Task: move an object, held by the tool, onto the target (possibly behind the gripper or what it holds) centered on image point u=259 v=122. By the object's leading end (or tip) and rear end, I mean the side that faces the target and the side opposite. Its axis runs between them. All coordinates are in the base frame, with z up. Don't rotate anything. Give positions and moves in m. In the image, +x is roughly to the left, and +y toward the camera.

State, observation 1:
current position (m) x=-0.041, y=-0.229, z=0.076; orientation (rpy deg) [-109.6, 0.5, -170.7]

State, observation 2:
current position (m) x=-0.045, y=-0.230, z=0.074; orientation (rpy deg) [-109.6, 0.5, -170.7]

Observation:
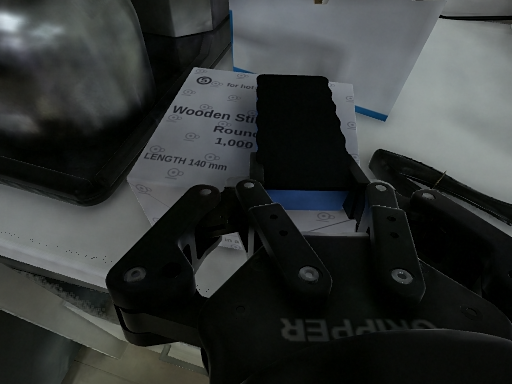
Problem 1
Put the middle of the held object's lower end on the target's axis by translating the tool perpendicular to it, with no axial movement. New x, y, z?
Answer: x=-0.018, y=-0.254, z=0.074

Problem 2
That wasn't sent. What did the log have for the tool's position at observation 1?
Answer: x=-0.041, y=-0.229, z=0.076

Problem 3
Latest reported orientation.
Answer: [-109.6, 0.5, -170.7]
